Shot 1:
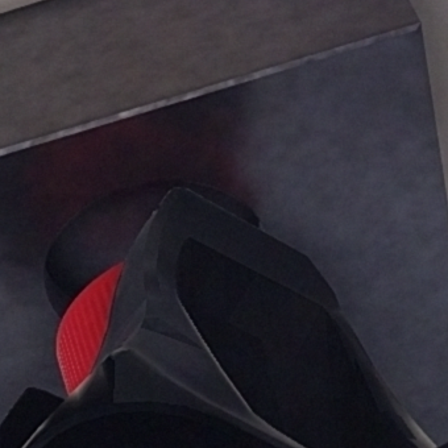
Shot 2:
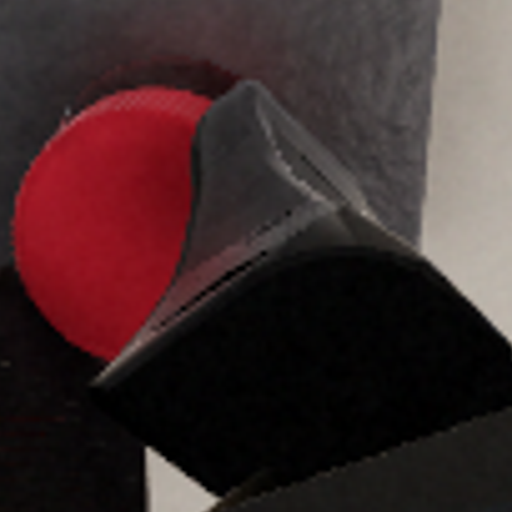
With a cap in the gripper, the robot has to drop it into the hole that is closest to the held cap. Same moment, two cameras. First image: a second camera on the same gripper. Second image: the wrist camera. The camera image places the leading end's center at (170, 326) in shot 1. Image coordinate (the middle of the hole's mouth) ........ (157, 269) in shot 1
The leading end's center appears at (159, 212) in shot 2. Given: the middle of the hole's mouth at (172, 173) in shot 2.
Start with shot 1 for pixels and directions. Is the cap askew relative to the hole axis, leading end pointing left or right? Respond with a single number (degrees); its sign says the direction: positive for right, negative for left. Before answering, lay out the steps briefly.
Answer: Leading end at (170, 326)
10 mm back along its center line: (190, 385)
If it were straight, that would be at (182, 382)
The difference has a component of 8.1 px right
At about 8.04 px/mm, that's 8.1 / 8.04 = 1.0 mm
Its tail end leans asin(1.0 / 10) = 6° that way, so its leading end points left
Answer: -6
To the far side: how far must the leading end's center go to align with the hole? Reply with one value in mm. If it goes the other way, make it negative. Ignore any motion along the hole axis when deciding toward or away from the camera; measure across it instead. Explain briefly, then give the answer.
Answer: Shot 1: leading end at (170, 326), hole at (157, 269)
Shot 2: leading end at (159, 212), hole at (172, 173)
Let g be the gap along the axis, d the offset away from shot 1's camera, and s the offset to the right in shot 1
s ≈ 0.1 mm
In shot 1 it looks 7.7 mm out along the axis: 0.68 g + 0.74 d = 7.7
In shot 2 it looks 4.8 mm out along the axis: 0.38 g - 0.91 d + 0.15 s = 4.8
Solving: g = 11.7 mm, d = -0.4 mm
Answer: +0.4
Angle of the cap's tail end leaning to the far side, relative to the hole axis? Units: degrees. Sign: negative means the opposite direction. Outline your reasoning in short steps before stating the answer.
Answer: If it were straight, the cap would be seen about 45° from end-on
It's seen about 50° from end-on
Its tail end leans 50 - 45 = 5° to the far side, so its leading end points to the near side
Answer: +5
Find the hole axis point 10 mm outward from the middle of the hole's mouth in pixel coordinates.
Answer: (167, 319)
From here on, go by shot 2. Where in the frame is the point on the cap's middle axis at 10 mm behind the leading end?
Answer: (140, 237)
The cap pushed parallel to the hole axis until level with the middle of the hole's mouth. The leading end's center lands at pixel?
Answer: (171, 175)
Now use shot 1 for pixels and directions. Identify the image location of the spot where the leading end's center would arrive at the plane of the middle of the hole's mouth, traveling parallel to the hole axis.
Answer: (157, 266)
